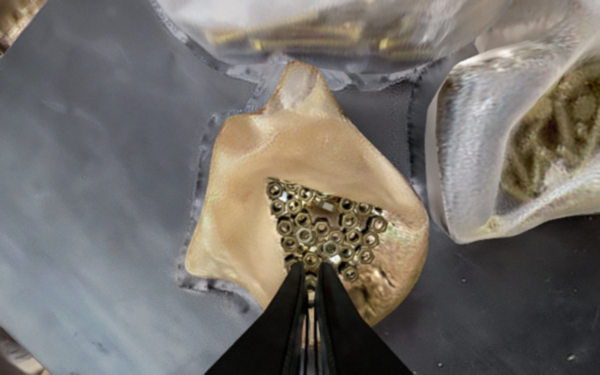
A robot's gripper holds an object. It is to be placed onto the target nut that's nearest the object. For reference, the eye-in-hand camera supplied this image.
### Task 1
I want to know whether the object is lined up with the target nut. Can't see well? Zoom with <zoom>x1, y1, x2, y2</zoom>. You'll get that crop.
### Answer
<zoom>260, 230, 360, 330</zoom>
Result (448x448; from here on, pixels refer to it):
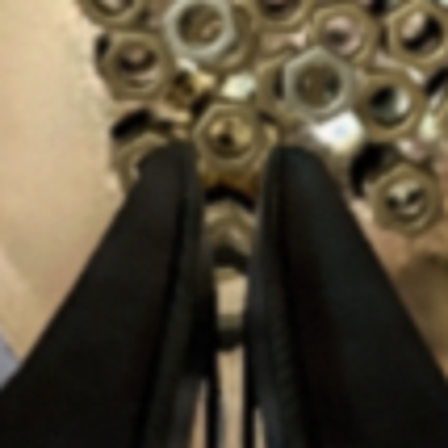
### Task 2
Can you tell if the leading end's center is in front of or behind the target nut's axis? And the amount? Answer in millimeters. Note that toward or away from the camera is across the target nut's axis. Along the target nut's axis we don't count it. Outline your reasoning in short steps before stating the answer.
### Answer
Leading end at (226, 283), target nut at (231, 139)
Gap along the axis ≈ 34.7 mm
Pushed straight on, it lands at (230, 159)
Its miss has a component of 20.2 px away from the viewer
Scale that way ≈ 8.71 px/mm
Offset = 20.2 / 8.71 = 2.3 mm
Answer: behind, 2.3 mm
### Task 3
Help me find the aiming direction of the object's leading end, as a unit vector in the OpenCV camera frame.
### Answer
[0.04, 0.04, 1.00]
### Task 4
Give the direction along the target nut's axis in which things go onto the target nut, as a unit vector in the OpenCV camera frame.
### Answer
[0.05, -0.01, 1.00]
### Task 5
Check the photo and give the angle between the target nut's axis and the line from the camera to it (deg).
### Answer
16°
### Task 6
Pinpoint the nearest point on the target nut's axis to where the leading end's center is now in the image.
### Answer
(227, 256)
